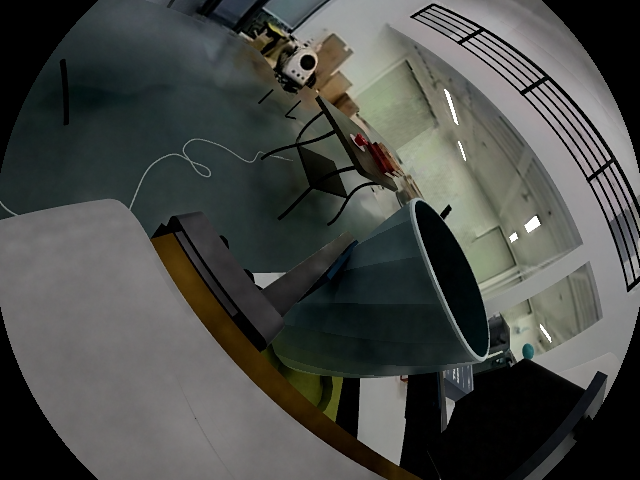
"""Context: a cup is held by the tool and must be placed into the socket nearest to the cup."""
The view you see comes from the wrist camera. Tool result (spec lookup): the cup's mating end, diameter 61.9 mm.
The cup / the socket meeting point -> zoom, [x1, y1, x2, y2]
[150, 100, 530, 480]
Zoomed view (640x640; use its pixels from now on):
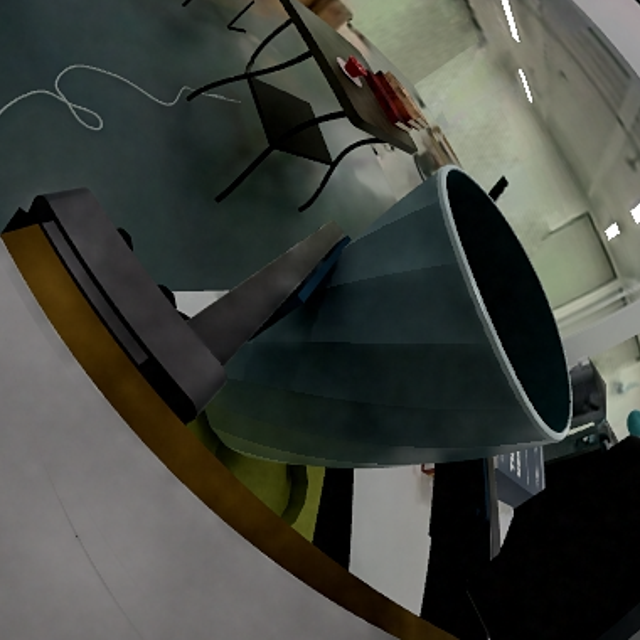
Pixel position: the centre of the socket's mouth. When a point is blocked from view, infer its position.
[264, 479]
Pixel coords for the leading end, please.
[256, 398]
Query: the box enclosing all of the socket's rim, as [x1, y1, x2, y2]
[211, 419, 307, 538]
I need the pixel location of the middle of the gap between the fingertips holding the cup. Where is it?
[398, 343]
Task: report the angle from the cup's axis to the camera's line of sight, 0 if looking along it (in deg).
37
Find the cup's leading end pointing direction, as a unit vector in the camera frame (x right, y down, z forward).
[-0.63, 0.48, 0.61]
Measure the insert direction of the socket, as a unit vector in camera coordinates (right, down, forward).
[-0.70, 0.45, 0.55]
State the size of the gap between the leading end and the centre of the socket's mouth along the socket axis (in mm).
13.9
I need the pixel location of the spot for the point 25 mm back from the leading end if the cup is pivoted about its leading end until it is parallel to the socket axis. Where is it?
[294, 388]
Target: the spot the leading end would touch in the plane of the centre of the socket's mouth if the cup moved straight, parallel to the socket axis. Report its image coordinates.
[238, 402]
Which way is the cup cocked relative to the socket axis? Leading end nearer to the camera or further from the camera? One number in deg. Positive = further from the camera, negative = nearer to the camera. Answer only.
+6
